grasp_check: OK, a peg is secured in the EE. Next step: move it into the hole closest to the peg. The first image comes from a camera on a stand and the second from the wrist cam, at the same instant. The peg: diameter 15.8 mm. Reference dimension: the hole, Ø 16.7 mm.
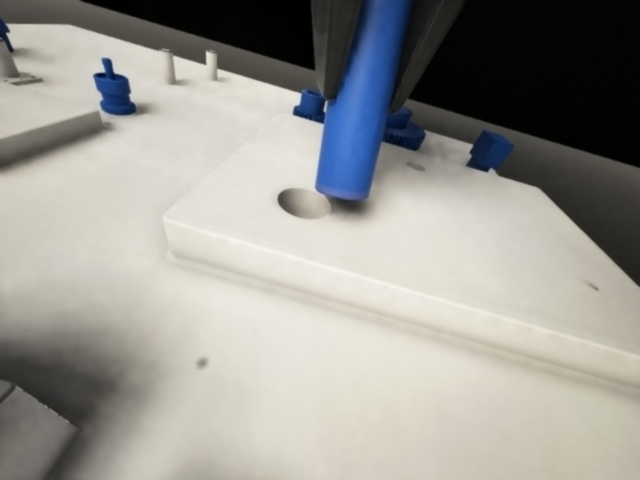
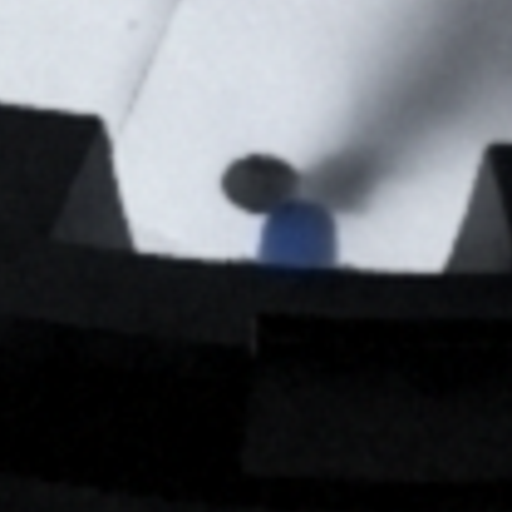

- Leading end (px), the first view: (341, 193)
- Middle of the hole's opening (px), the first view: (304, 202)
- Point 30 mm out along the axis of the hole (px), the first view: (327, 99)
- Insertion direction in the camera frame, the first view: [-0.22, 0.73, 0.65]
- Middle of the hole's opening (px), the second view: (262, 186)
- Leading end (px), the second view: (299, 234)
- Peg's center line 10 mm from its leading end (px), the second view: (297, 254)
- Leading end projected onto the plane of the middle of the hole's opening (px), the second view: (301, 209)
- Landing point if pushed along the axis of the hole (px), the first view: (334, 215)

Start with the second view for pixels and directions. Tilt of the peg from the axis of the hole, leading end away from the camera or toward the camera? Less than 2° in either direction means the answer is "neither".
Away

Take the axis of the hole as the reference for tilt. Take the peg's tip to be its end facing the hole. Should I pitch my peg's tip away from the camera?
No.

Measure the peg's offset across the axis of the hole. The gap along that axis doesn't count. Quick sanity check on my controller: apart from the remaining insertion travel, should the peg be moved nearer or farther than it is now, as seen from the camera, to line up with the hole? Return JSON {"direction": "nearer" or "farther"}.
{"direction": "nearer"}
